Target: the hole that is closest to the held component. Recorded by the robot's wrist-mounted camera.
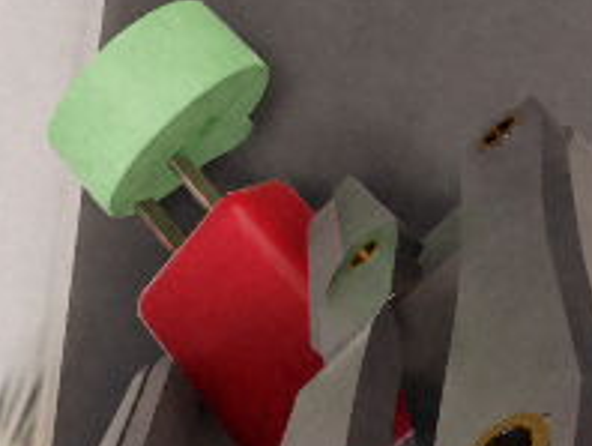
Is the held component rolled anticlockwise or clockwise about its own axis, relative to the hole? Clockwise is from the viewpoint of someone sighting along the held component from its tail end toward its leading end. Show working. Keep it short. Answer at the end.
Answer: Across its leading end, its midline runs from [140, 204] to [178, 155]
Matched to the hole, that would run from [136, 204] to [181, 155]
So it's rolled about 10° anticlockwise
Answer: anticlockwise
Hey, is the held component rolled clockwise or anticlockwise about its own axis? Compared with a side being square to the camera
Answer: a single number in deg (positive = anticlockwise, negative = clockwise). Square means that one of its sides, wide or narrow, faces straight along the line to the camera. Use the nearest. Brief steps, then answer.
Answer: Across its leading end, its midline runs from [140, 204] to [178, 155]
Square to the camera, that would run from [131, 203] to [185, 157]
So it's rolled about 32° anticlockwise
Answer: 32
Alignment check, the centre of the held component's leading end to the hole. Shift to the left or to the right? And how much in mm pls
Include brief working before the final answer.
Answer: Leading end at [158, 180], hole at [191, 143]
Gap along the axis ≈ 1.8 mm
Pushed straight in, it lands at [152, 173]
Its miss has a component of 48.6 px to the left
Scale that way ≈ 4.91 px/mm
Offset = 48.6 / 4.91 = 9.9 mm
Answer: right, 9.9 mm
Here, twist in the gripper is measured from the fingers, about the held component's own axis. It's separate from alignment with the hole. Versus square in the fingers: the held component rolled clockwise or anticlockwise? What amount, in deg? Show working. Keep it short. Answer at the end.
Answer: Across its leading end, its midline runs from [140, 204] to [178, 155]
Square in the fingers, that would run from [135, 204] to [182, 155]
So it's rolled about 15° anticlockwise
Answer: anticlockwise, 15°
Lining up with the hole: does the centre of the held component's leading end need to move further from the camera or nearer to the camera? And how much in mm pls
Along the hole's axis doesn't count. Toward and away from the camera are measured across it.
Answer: Can't tell exactly from this view: probably between 6.0 mm nearer and 5.0 mm further. I'd look again from closer, or from another side.
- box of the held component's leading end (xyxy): [130, 153, 186, 206]
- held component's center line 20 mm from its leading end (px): [223, 255]
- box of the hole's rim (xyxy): [159, 116, 222, 171]
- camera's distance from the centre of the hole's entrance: 17.0 cm
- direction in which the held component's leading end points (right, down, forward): [-0.62, -0.69, 0.38]
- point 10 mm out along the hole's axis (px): [224, 178]
